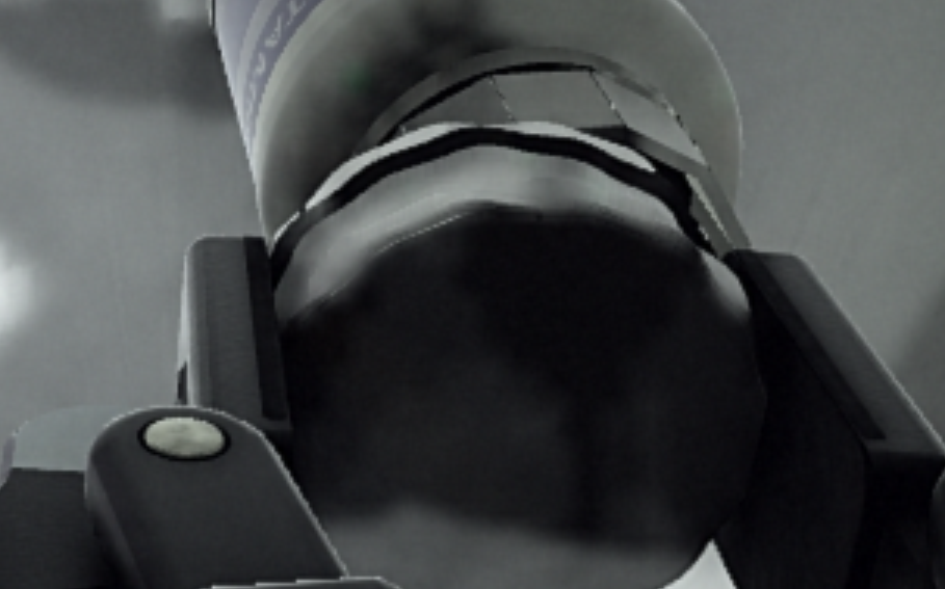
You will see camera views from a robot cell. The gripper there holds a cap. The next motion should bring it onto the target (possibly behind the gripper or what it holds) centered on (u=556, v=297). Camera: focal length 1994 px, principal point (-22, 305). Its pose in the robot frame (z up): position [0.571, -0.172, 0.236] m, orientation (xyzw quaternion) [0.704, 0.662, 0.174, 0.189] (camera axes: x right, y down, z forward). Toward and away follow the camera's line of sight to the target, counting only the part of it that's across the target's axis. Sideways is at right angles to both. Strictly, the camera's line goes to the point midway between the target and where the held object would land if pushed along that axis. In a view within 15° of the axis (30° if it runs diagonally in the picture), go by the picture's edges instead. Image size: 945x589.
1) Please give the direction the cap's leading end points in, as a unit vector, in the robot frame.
[0.07, 0.05, -1.00]
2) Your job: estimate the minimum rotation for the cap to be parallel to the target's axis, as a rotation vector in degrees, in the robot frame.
[-3, 4, 0]
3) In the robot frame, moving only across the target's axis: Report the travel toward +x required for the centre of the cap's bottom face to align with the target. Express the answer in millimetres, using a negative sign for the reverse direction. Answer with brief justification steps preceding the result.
Move to the right ≈ 7.4 mm, along [-0.41, 0.91, 0.00]
Move further from the camera ≈ 6.5 mm, along [0.91, 0.41, 0.00]
x: 7.4 × -0.41 + 6.5 × 0.91 = 2.9 mm
Answer: 2.9
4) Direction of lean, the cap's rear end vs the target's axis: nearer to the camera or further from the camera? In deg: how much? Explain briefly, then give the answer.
If it were straight, the cap would be seen about 34° from end-on
It's seen about 28° from end-on
Its rear end leans 34 - 28 = 6° nearer to the camera, so its leading end points further from the camera
Answer: 6° nearer
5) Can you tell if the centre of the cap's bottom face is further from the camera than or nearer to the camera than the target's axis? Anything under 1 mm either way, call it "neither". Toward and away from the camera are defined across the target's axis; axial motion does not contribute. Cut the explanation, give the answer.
Nearer
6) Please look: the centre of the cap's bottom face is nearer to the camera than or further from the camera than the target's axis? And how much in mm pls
6.5 mm nearer
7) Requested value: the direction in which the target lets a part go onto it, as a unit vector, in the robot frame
[0.00, 0.00, -1.00]
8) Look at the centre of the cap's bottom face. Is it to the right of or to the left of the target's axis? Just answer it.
Left
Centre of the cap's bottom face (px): (479, 344)
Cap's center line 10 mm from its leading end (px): (500, 402)
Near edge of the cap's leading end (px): (385, 141)
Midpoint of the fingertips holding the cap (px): (473, 340)
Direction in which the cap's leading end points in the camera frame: [0.06, -0.43, 0.90]
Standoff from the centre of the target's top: 12.1 mm
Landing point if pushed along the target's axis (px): (450, 274)
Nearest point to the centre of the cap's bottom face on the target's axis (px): (591, 368)
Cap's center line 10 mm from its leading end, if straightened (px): (506, 410)
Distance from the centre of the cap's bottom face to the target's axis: 9.9 mm
